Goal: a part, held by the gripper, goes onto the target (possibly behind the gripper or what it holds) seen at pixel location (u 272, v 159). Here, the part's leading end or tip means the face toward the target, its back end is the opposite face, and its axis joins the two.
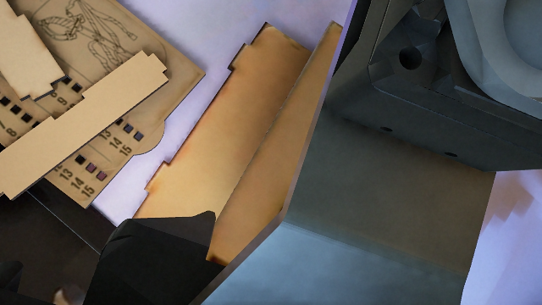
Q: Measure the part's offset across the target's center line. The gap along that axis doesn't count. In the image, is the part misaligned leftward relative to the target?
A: No
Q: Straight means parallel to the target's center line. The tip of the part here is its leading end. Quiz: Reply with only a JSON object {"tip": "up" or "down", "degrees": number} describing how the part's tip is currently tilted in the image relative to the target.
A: {"tip": "down", "degrees": 5}
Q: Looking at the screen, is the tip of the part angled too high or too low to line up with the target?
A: Too low
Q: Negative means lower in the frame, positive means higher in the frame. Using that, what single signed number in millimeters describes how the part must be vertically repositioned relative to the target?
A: -2 mm
